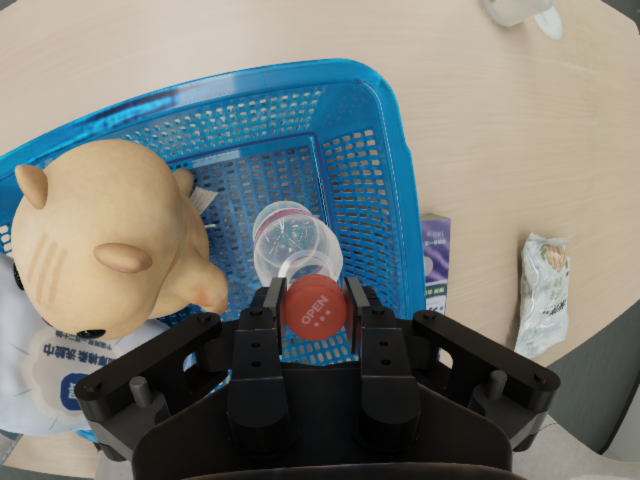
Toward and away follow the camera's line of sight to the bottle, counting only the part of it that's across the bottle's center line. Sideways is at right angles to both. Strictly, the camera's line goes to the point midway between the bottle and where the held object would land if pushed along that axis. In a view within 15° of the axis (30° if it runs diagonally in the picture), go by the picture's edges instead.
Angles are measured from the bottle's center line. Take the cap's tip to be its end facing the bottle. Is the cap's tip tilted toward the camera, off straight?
No.

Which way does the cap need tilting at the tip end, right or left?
Left

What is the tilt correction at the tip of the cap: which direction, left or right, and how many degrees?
Left, 8°

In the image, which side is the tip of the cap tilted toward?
Right

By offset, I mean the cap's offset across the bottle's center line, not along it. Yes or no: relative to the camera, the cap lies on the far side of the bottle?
Yes

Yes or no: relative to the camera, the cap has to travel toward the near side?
Yes

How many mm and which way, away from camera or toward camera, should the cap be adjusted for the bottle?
5.2 mm toward the camera.
